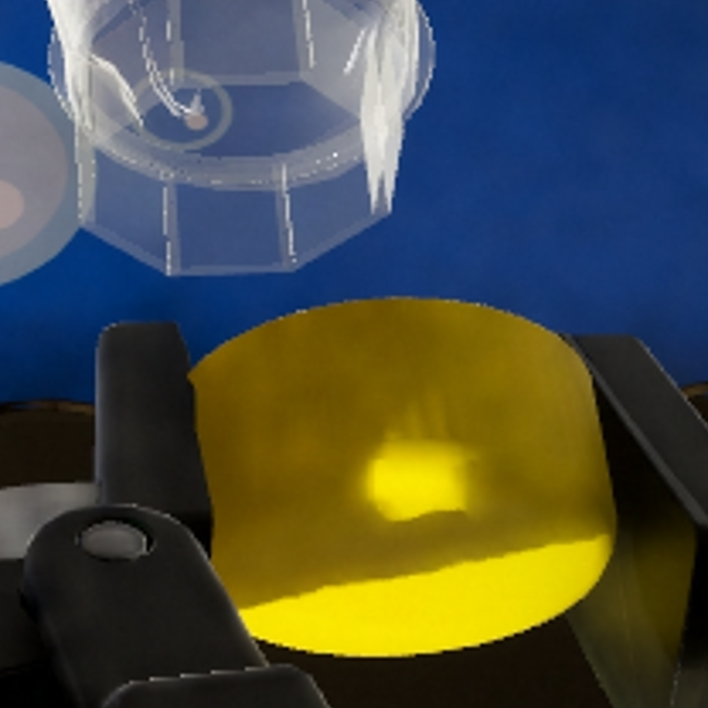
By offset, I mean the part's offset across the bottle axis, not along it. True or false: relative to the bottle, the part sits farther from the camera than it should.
True
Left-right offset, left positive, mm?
-10.0 mm
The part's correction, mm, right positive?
-10.0 mm
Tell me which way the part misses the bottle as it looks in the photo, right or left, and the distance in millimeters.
Right, 10.0 millimeters
